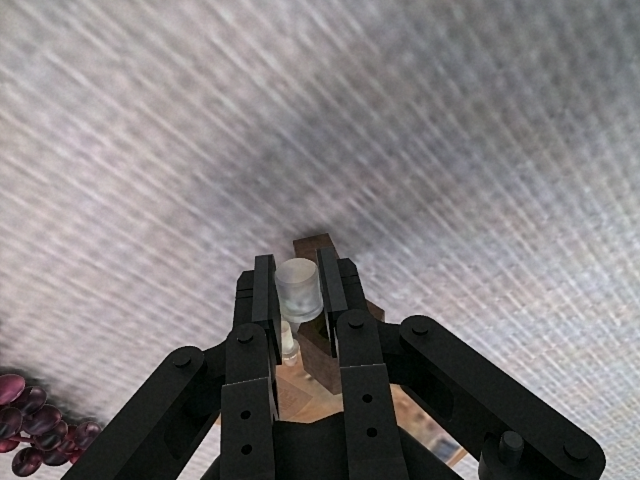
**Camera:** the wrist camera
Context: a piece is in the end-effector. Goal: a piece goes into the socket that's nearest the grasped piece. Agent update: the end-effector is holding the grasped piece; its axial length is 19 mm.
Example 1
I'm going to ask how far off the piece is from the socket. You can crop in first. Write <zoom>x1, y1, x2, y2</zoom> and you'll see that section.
<zoom>250, 180, 440, 370</zoom>
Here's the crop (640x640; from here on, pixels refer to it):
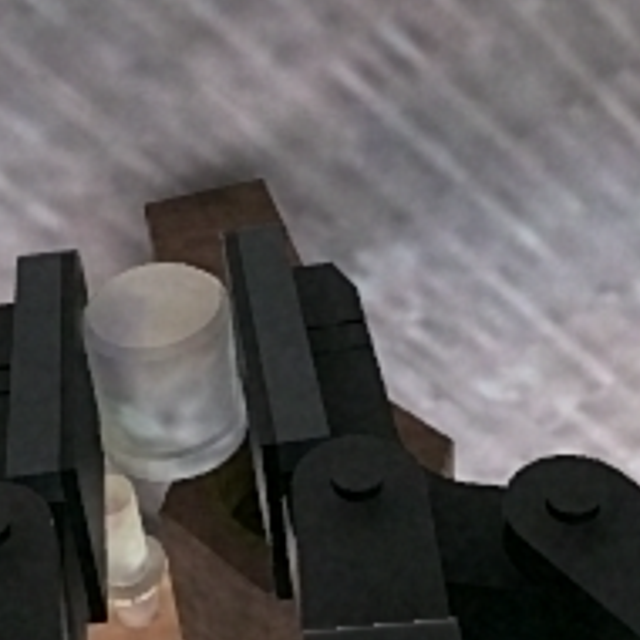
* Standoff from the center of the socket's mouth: 1.13 cm
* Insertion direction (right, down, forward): [0.10, 0.78, 0.61]
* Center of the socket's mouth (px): (307, 473)
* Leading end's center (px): (174, 429)
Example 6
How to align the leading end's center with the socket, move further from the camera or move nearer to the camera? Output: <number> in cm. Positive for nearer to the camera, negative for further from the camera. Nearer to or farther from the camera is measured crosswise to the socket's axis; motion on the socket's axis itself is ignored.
-0.06
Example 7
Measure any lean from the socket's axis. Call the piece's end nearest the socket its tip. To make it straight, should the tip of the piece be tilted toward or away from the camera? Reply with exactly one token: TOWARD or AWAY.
AWAY
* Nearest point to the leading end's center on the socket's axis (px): (300, 407)
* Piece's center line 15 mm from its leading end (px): (159, 328)
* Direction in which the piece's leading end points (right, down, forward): [0.09, 0.82, 0.56]
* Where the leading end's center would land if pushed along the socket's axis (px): (185, 494)
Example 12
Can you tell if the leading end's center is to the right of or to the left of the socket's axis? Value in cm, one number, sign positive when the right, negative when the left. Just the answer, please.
-1.48
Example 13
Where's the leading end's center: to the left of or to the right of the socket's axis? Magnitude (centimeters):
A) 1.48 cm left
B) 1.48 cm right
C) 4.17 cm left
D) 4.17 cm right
A
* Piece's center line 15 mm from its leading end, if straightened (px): (157, 334)
